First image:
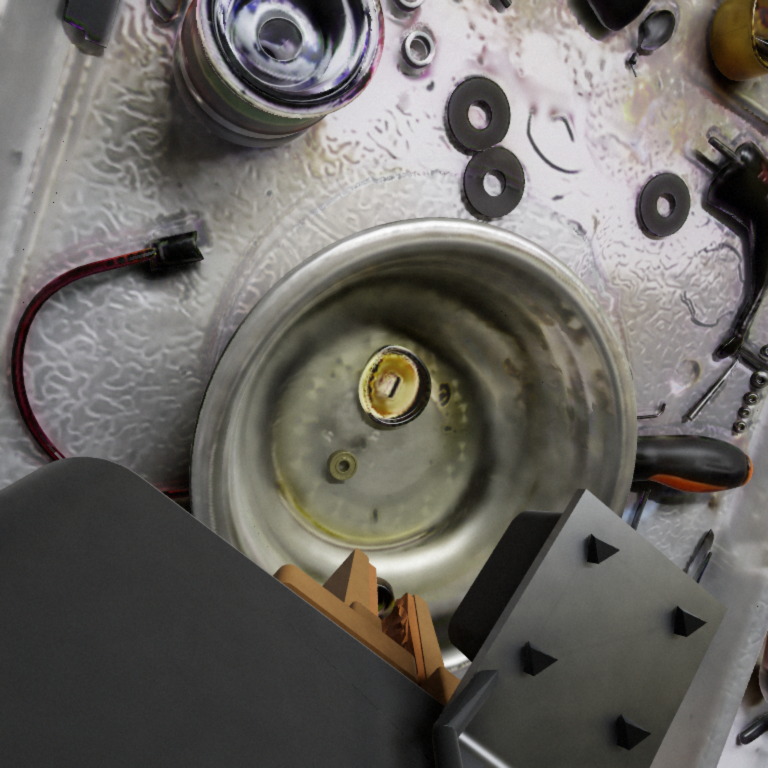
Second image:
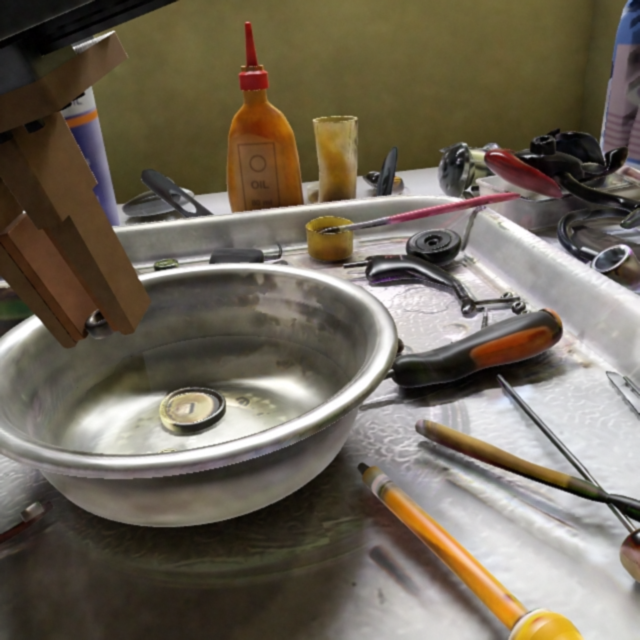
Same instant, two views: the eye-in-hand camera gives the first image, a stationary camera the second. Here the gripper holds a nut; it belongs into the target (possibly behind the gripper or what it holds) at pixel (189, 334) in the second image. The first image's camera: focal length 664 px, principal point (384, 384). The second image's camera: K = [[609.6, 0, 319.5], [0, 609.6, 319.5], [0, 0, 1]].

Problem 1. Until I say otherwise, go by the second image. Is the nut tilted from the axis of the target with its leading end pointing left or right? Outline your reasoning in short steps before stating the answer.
Leading end at (108, 327)
10 mm back along its center line: (89, 300)
If it were straight, that would be at (101, 294)
The difference has a component of 12.8 px left
At about 3.89 px/mm, that's 12.8 / 3.89 = 3.3 mm
Its tail end leans asin(3.3 / 10) = 19° that way, so its leading end points right
Answer: Right

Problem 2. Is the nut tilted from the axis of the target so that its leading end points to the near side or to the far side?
Far side

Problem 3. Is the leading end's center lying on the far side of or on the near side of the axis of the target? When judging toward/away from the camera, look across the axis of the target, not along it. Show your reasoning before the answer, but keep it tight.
The second image: leading end at (108, 327), target at (189, 334)
The first image: leading end at (373, 594), target at (443, 468)
Let g be the gap along the axis, d the offset away from the second image's camera, and s the offset to the right in the second image
s ≈ -23.3 mm
In the second image it looks 5.7 mm out along the axis: 0.9 g + 0.43 d + 0.03 s = 5.7
In the first image it looks 36.2 mm across the axis (down is positive): -0.91 d - 0.41 s = 36.2
Solving: g = 21.1 mm, d = -29.3 mm
Answer: Near side

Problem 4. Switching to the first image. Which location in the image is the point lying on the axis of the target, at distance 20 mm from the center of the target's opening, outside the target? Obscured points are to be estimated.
(475, 490)

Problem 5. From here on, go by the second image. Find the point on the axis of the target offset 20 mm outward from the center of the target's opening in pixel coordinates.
(180, 280)

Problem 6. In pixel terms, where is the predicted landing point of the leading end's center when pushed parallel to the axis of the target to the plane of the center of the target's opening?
(124, 391)

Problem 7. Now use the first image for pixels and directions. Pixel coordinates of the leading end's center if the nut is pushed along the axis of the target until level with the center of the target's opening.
(348, 559)

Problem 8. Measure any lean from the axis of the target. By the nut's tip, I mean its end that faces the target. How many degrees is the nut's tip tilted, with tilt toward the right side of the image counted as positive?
20°

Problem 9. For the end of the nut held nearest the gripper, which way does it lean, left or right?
left
